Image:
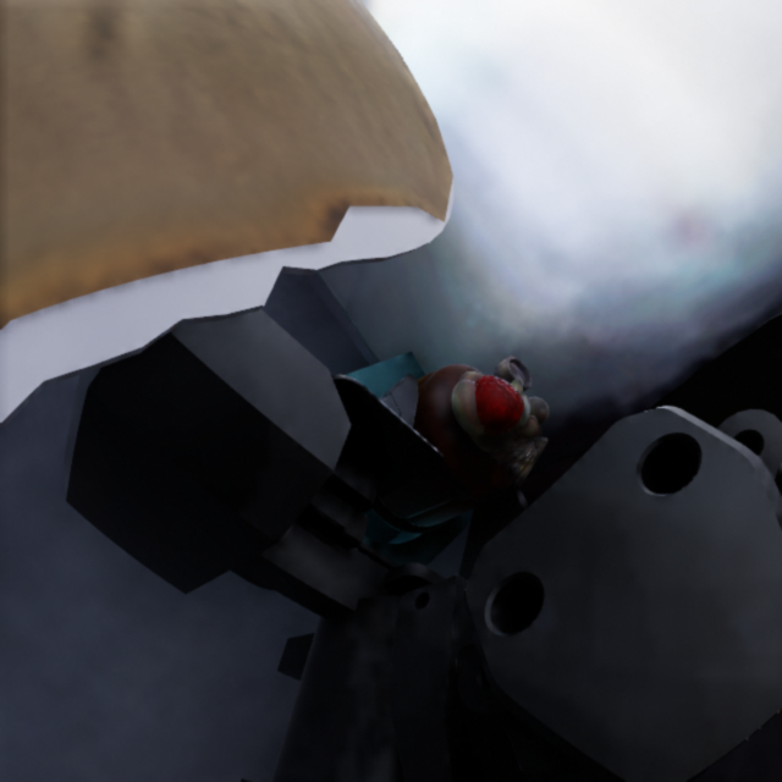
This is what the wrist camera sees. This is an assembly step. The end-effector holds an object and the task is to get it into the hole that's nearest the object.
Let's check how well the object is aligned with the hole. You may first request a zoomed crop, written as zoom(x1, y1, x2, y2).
zoom(210, 290, 540, 620)
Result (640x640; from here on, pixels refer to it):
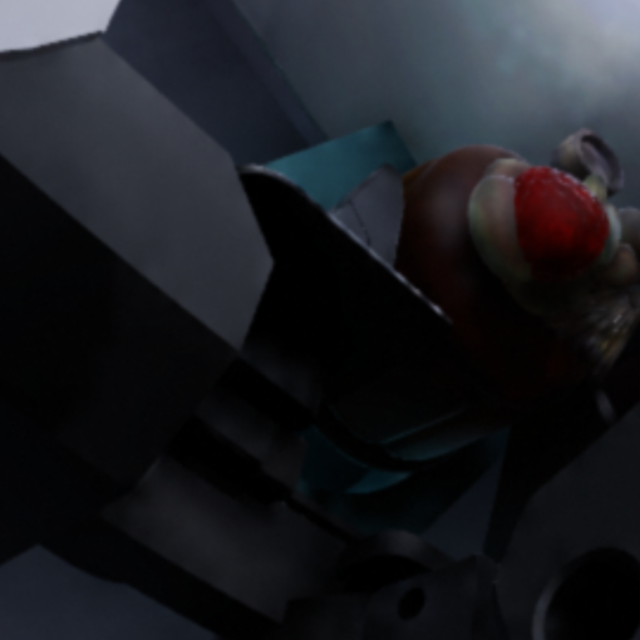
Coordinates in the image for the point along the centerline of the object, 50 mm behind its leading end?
(555, 253)
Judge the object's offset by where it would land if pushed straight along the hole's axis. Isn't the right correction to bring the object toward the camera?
Yes
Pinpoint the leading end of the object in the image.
(380, 337)
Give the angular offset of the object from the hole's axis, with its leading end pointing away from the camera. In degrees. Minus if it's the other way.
-4
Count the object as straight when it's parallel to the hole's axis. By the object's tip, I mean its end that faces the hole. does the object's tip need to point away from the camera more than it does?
yes
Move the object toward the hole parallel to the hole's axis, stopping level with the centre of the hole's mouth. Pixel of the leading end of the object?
(369, 342)
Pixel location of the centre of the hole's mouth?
(346, 349)
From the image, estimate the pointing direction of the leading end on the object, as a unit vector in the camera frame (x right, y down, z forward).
[-0.63, 0.43, 0.65]
